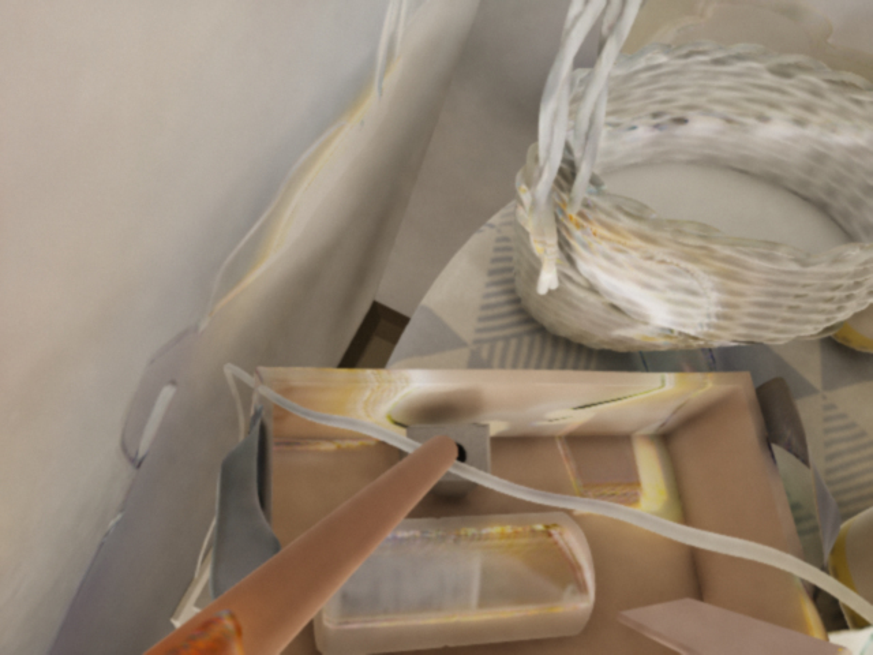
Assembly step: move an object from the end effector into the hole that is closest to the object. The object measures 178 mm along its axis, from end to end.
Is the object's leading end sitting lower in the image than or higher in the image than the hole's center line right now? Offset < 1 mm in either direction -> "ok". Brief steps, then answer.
Leading end at (441, 451), hole at (452, 455)
Gap along the axis ≈ 84.4 mm
Pushed straight in, it lands at (467, 433)
Its miss has a component of 22.6 px toward the top of the picture
Scale that way ≈ 2.58 px/mm
Offset = 22.6 / 2.58 = 8.8 mm
=> higher

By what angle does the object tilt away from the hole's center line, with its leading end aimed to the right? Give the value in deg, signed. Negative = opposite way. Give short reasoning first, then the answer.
Leading end at (441, 451)
50 mm back along its center line: (400, 489)
If it were straight, that would be at (413, 471)
The difference has a component of 14.0 px to the left
At about 4.61 px/mm, that's 14.0 / 4.61 = 3.0 mm
Its back end leans asin(3.0 / 50) = 3° that way, so its leading end points to the right
=> +3

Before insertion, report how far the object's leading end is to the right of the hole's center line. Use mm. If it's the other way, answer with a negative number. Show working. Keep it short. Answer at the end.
Leading end at (441, 451), hole at (452, 455)
Gap along the axis ≈ 84.4 mm
Pushed straight in, it lands at (467, 433)
Its miss has a component of 14.4 px to the right
Scale that way ≈ 2.54 px/mm
Offset = 14.4 / 2.54 = 5.7 mm
=> +5.7

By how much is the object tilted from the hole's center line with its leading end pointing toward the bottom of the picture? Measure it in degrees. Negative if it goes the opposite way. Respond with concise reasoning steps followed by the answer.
Leading end at (441, 451)
50 mm back along its center line: (400, 489)
If it were straight, that would be at (413, 471)
The difference has a component of 18.0 px toward the bottom of the picture
At about 4.73 px/mm, that's 18.0 / 4.73 = 3.8 mm
Its back end leans asin(3.8 / 50) = 4° that way, so its leading end points toward the top of the picture
=> -4
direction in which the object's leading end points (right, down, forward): [0.18, 0.00, 0.98]
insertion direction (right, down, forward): [0.13, 0.08, 0.99]
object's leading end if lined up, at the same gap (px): (421, 482)
